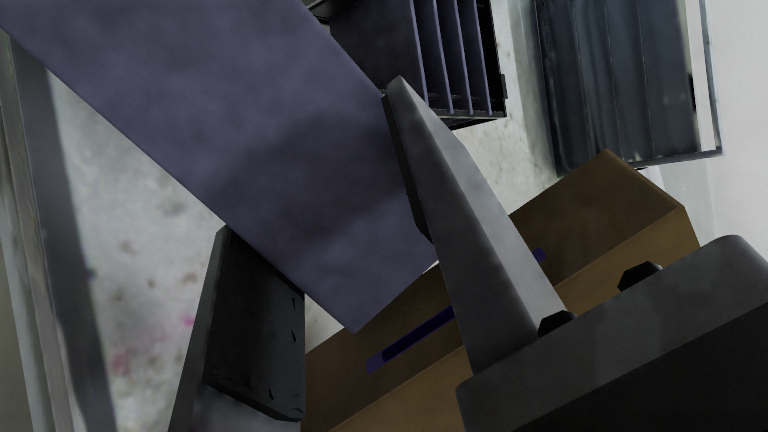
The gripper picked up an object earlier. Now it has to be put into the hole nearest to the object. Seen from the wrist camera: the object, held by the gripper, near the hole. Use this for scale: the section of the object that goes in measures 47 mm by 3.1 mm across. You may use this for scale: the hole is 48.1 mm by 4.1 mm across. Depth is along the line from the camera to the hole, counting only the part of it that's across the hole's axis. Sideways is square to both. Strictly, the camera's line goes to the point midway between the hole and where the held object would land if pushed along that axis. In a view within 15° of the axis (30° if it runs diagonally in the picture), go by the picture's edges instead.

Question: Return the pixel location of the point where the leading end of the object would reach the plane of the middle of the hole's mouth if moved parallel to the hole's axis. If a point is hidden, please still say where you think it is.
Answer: (451, 309)
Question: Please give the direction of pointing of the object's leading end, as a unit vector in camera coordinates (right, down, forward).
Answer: [0.66, 0.67, 0.34]
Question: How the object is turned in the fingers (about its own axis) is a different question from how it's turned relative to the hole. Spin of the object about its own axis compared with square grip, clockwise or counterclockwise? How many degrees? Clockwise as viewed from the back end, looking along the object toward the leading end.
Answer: Counterclockwise, 15°
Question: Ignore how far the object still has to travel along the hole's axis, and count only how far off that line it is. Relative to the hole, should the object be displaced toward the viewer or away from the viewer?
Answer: Toward the viewer
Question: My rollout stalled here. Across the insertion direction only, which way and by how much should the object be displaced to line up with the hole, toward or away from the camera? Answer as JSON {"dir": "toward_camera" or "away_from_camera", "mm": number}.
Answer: {"dir": "toward_camera", "mm": 1}
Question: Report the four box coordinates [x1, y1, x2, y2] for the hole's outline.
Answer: [382, 262, 523, 359]
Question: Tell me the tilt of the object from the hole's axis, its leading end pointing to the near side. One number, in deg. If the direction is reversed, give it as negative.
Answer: +13
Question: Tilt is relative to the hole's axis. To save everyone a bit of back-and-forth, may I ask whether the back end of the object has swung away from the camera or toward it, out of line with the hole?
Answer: Away
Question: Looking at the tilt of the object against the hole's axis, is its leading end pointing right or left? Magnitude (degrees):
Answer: Right, 1°
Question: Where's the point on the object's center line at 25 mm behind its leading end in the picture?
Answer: (354, 210)
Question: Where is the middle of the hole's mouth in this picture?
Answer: (451, 312)
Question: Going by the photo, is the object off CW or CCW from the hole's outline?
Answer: It's off 8° CCW.
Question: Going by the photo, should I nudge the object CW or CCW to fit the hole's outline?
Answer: Nudge it 8° CW.
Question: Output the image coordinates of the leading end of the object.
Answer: (419, 275)
